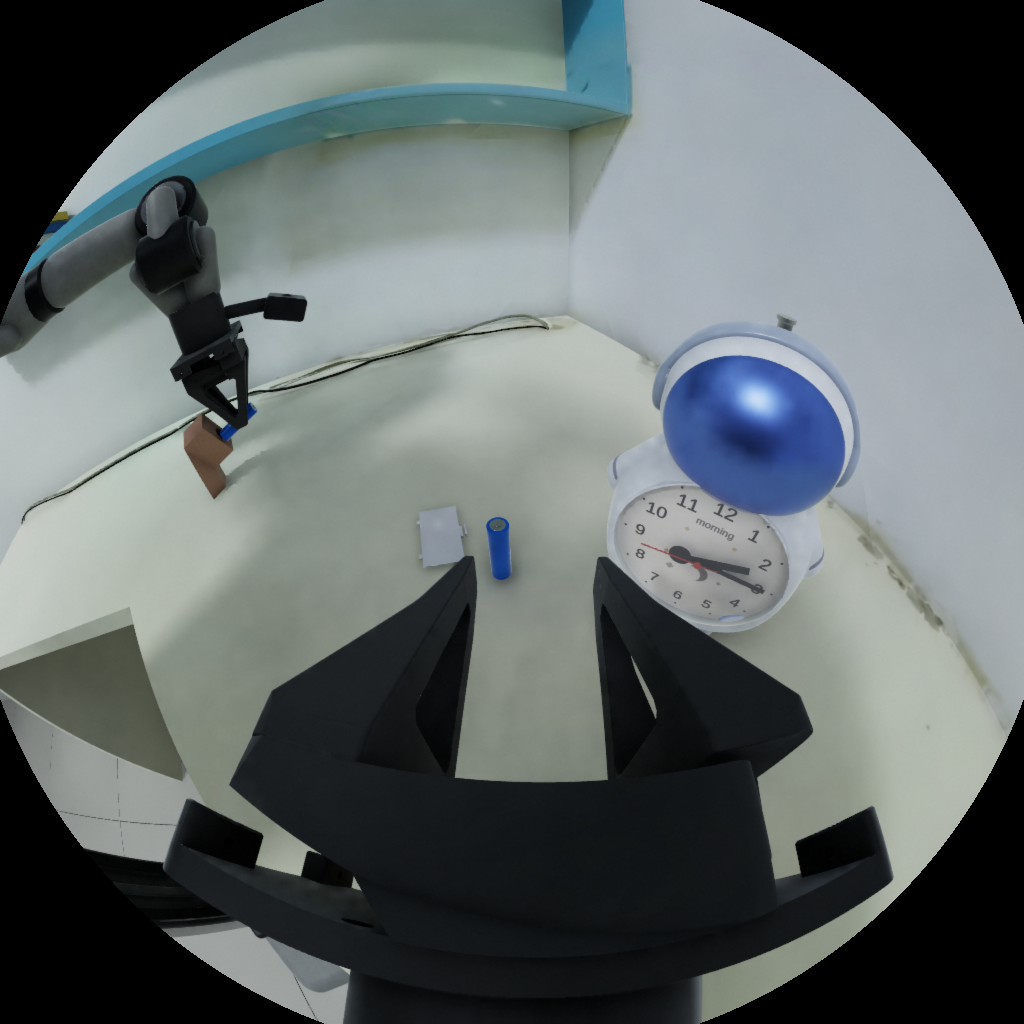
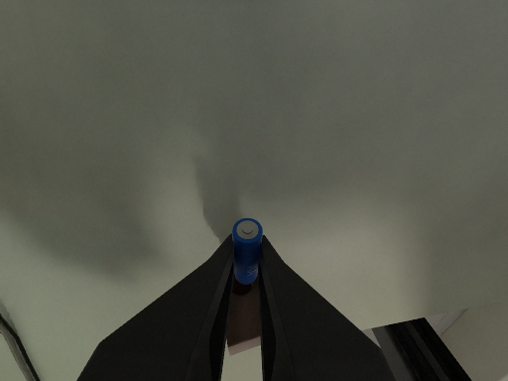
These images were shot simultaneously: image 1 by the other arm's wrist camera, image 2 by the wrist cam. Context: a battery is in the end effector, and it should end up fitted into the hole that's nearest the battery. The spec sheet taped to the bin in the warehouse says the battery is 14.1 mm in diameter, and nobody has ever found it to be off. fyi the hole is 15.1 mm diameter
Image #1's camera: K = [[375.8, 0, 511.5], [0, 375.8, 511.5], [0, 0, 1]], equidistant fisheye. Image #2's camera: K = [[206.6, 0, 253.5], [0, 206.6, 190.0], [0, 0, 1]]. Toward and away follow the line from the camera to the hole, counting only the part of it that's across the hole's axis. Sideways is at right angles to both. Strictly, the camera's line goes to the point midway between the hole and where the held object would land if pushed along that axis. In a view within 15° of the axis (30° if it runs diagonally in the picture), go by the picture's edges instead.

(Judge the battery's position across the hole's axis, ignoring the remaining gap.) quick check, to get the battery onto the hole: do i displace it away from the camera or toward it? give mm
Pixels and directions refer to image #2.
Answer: toward the camera, 5.0 mm
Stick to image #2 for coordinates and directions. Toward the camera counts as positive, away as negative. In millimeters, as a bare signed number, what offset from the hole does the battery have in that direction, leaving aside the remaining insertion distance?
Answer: -5.0
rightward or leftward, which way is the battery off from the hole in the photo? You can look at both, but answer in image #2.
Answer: rightward
